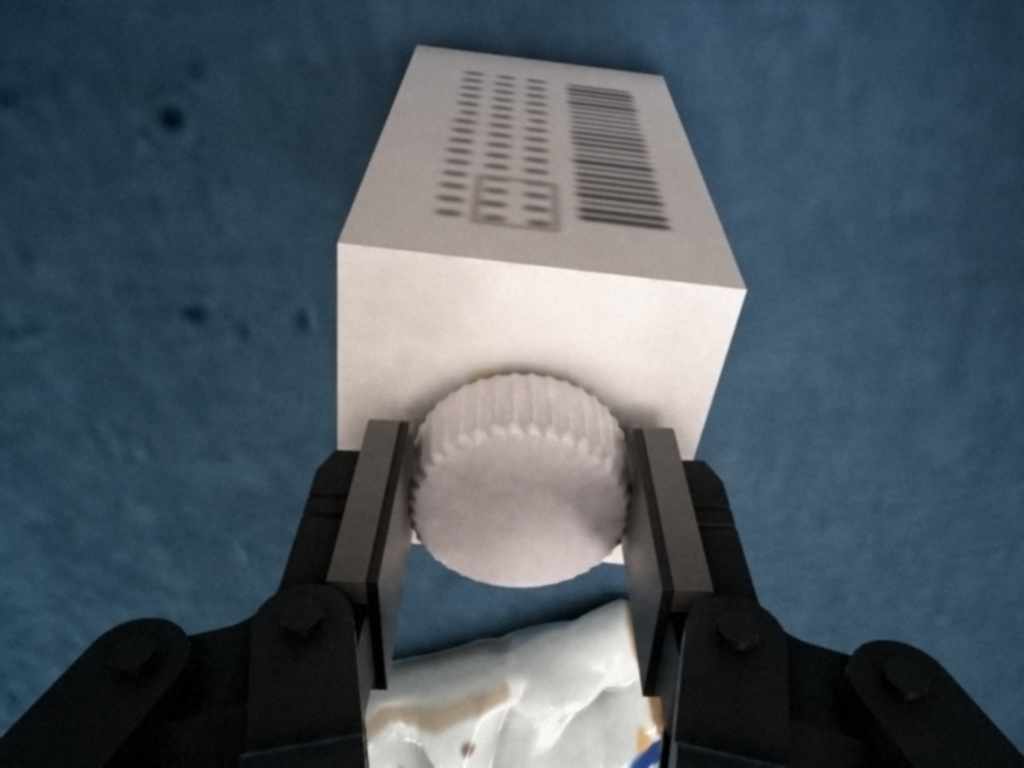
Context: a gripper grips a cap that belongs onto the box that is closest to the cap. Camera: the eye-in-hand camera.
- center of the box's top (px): (519, 426)
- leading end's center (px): (520, 459)
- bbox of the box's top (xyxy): [336, 241, 748, 568]
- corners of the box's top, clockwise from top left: (336, 241), (748, 288), (659, 568), (336, 536)
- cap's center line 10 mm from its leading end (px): (520, 499)
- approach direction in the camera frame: [0.02, -0.59, 0.81]
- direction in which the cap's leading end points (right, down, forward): [0.01, -0.58, 0.81]
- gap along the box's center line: 2.6 mm
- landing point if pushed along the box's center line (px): (520, 449)
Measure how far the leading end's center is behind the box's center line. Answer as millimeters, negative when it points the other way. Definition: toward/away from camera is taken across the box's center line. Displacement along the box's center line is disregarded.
5.1
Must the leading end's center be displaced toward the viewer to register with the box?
yes
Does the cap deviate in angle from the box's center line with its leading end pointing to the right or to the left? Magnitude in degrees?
left, 0.7 degrees
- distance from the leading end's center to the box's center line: 5.1 mm
